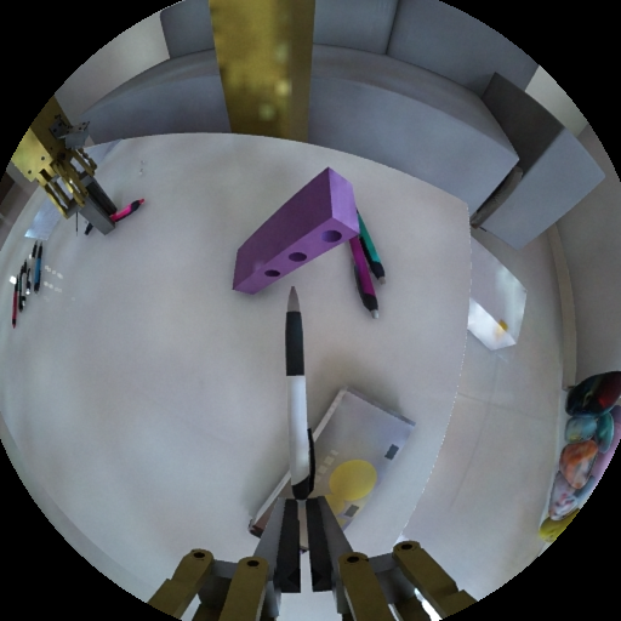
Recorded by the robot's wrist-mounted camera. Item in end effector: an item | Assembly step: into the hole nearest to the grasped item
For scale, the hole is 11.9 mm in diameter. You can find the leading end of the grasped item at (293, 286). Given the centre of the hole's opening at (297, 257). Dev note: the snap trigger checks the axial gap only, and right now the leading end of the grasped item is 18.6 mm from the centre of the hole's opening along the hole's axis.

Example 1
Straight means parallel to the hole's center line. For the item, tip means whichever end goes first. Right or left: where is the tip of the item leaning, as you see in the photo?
left
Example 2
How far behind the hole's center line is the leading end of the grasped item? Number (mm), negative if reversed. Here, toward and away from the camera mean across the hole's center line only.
5.0
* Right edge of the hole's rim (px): (306, 257)
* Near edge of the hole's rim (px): (297, 252)
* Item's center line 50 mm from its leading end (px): (295, 367)
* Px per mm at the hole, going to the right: 1.6
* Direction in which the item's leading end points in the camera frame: [-0.04, -0.95, 0.30]
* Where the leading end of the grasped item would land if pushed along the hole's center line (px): (293, 260)
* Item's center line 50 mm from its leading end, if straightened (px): (292, 367)
